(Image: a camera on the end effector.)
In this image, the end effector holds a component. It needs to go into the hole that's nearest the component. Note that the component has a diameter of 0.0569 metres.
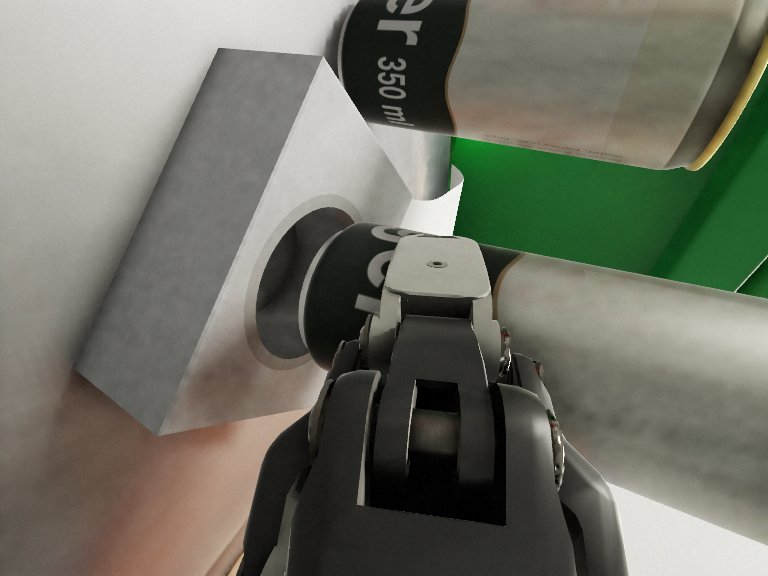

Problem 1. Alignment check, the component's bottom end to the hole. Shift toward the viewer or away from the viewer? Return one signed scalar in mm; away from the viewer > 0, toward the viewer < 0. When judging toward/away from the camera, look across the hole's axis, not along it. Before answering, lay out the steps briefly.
Leading end at (337, 292), hole at (317, 285)
Gap along the axis ≈ 7.5 mm
Pushed straight in, it lands at (321, 286)
Its miss has a component of 4.3 px away from the viewer
Scale that way ≈ 1.43 px/mm
Offset = 4.3 / 1.43 = 3.0 mm
Final answer: -3.0

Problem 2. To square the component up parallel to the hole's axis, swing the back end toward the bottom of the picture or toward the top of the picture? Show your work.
Leading end at (337, 292)
50 mm back along its center line: (464, 329)
If it were straight, that would be at (459, 342)
The difference has a component of 13.9 px toward the top of the picture
At about 3.04 px/mm, that's 13.9 / 3.04 = 4.6 mm
Its back end leans asin(4.6 / 50) = 5° that way, so its leading end points toward the bottom of the picture
Final answer: Down

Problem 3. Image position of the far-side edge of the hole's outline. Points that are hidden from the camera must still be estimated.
(351, 299)

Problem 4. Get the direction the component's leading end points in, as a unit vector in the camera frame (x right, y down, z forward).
[-0.89, -0.24, 0.39]

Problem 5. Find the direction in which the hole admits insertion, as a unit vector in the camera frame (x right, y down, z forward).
[-0.86, -0.32, 0.40]

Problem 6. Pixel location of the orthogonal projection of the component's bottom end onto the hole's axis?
(333, 291)
